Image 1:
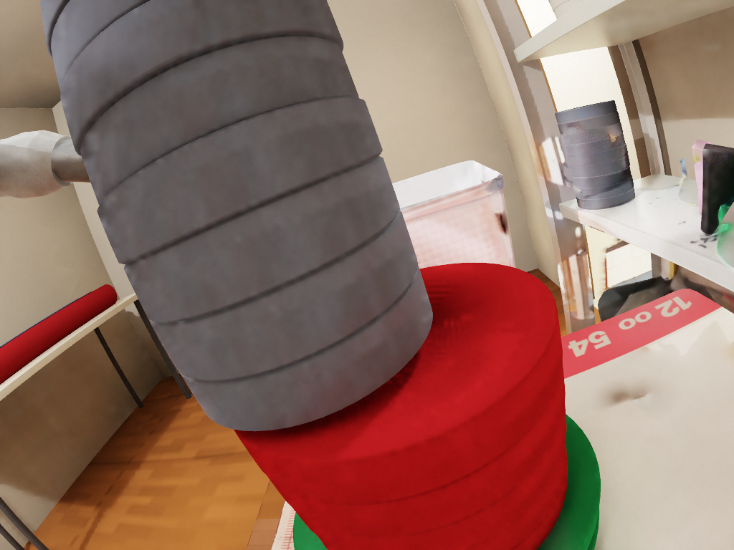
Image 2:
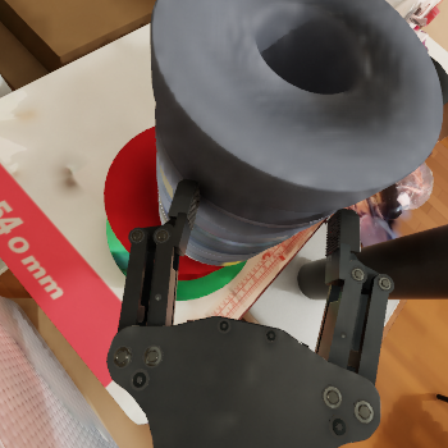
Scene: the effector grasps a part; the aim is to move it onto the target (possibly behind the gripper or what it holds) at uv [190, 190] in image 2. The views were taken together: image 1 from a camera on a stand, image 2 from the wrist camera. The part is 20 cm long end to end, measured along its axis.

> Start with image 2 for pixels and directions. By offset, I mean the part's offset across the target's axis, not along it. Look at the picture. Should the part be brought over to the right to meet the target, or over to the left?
left
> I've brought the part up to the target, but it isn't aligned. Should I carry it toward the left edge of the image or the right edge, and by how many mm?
The left edge, 34 mm
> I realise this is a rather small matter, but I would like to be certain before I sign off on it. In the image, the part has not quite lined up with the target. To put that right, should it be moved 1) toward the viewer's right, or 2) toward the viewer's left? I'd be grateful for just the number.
2
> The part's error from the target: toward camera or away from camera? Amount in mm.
Toward camera, 7 mm.
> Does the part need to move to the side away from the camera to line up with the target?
Yes
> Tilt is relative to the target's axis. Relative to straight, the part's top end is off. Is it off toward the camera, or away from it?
away
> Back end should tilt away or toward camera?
toward
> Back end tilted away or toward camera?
away
